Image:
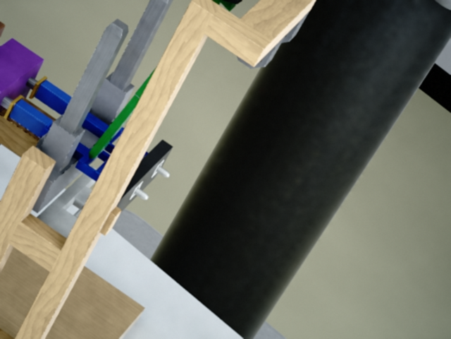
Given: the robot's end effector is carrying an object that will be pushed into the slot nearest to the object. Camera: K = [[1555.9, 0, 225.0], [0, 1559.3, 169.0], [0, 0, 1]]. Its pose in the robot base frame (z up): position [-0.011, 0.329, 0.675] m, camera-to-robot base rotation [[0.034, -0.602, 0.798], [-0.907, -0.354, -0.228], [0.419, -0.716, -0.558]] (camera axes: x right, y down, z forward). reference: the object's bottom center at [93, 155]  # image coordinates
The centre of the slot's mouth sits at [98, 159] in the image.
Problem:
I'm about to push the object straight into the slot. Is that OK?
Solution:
Not yet. Swing the object's upper end 9° left, pivoting on its bottom. Move the object 4.0 mm right. Then push it straight in.
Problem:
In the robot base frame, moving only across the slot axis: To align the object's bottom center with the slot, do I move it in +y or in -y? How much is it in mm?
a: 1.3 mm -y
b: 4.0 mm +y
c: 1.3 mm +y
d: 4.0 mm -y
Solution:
d
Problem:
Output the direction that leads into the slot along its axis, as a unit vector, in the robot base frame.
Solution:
[0.00, 0.00, -1.00]
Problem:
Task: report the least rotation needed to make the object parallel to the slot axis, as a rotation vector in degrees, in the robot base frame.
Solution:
[-8, 4, 0]
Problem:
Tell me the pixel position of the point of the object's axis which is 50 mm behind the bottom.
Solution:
[137, 99]
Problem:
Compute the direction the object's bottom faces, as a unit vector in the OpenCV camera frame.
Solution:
[-0.55, 0.62, 0.57]
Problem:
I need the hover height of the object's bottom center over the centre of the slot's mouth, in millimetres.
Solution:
1.5 mm
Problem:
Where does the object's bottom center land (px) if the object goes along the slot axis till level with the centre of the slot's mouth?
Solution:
[92, 156]
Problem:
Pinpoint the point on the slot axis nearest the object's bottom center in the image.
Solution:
[99, 157]
